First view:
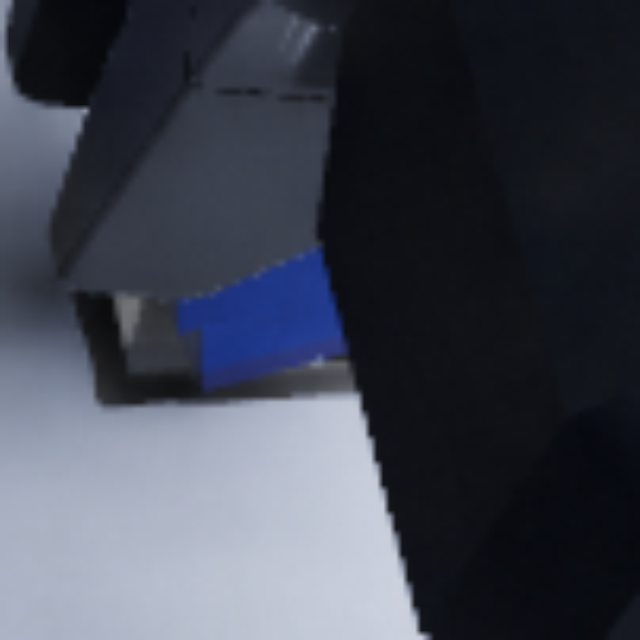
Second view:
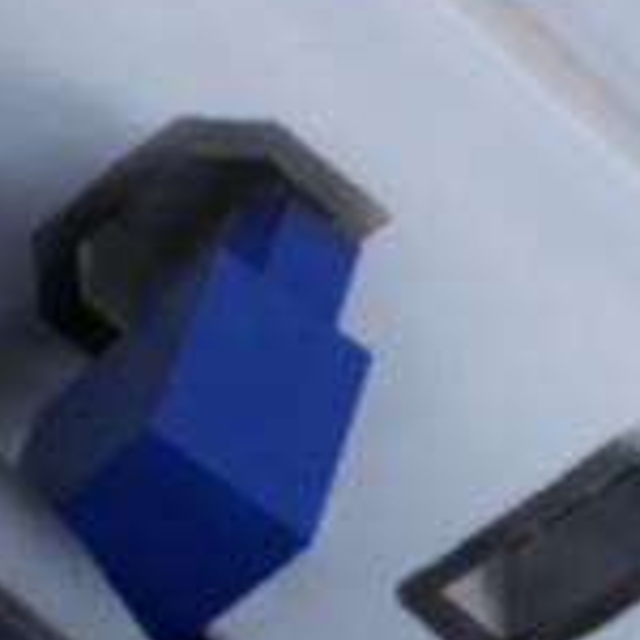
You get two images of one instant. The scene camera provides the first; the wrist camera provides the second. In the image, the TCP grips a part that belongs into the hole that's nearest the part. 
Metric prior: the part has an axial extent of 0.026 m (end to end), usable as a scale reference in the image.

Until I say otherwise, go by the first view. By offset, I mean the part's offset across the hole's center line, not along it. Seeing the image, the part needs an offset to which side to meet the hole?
The left
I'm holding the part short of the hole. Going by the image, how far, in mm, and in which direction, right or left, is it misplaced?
3 mm, right
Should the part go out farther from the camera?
Yes
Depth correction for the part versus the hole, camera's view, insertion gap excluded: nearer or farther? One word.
farther
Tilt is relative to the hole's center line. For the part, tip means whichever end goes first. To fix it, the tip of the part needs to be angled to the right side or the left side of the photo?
It needs to be angled to the left side.
